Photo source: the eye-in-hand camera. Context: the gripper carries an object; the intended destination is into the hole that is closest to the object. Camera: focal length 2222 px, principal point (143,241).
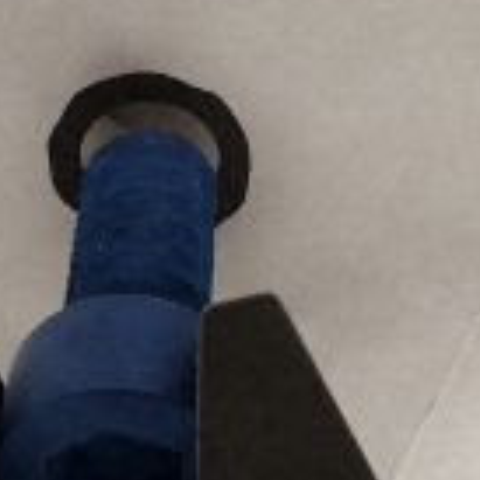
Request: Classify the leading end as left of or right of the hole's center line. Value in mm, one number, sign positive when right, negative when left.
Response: 0.1
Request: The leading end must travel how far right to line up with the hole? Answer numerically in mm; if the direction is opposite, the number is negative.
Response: -0.1
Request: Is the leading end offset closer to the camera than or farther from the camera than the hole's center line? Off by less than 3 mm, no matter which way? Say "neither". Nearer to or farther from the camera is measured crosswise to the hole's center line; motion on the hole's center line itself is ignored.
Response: neither
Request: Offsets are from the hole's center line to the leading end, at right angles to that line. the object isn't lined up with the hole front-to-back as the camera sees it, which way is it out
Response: forward, toward the camera
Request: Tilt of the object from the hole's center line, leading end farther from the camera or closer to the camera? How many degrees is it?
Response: 0 deg
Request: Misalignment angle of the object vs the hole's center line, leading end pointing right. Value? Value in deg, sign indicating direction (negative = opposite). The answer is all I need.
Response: 1
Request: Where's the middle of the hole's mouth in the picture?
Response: (149,161)
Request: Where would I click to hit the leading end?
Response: (149,182)
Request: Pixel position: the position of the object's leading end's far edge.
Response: (144,238)
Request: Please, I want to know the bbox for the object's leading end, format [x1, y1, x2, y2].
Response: [82, 124, 216, 238]
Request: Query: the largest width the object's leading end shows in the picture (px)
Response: 135
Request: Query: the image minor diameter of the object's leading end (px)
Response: 113
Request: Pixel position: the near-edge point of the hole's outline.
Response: (154,101)
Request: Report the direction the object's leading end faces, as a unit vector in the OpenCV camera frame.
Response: [0.06, -0.56, 0.82]
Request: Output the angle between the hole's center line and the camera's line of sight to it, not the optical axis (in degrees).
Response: 33
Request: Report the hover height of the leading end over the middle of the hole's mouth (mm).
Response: 4.7
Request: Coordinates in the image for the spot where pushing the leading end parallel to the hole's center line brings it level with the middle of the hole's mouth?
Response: (152,141)
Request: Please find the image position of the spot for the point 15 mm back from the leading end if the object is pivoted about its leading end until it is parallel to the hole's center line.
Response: (137,331)
